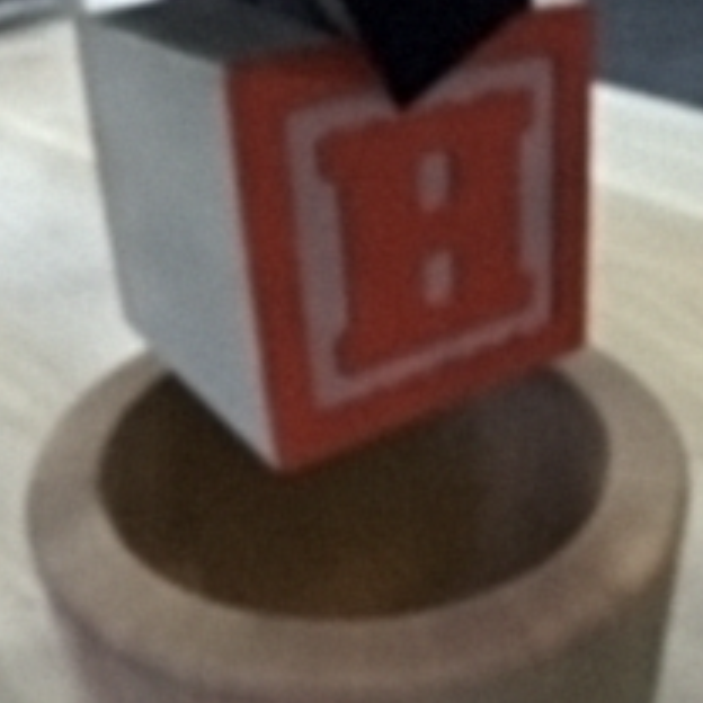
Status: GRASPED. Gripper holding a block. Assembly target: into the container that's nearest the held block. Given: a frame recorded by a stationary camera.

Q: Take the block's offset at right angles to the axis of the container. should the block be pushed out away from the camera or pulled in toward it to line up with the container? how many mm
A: pulled in toward the camera, 4.2 mm

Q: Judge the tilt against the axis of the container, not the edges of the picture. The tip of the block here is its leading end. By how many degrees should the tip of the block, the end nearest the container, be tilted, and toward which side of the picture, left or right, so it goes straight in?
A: 2° to the left

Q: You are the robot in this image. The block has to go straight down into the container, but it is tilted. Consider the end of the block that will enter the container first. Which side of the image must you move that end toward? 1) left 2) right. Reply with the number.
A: 1
